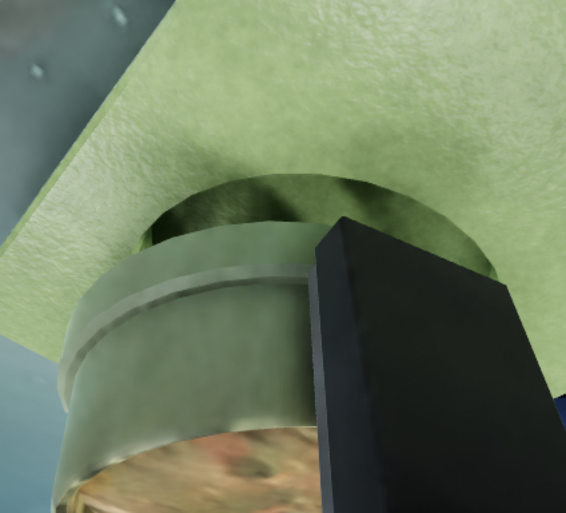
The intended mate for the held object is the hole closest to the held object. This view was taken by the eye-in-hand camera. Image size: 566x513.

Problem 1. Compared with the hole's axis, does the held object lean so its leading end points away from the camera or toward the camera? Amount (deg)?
toward, 3 degrees
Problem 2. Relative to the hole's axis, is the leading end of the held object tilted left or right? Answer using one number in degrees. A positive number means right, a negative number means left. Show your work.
Leading end at (270, 356)
20 mm back along its center line: (275, 456)
If it were straight, that would be at (254, 452)
The difference has a component of 21.4 px right
At about 5.95 px/mm, that's 21.4 / 5.95 = 3.6 mm
Its back end leans asin(3.6 / 20) = 10° that way, so its leading end points left
Answer: -10
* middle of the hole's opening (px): (310, 328)
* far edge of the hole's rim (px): (292, 426)
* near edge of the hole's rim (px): (337, 175)
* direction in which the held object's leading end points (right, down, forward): [-0.07, -0.73, 0.68]
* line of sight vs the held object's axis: 57 degrees
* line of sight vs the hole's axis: 50 degrees
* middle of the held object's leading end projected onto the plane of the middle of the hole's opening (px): (275, 327)
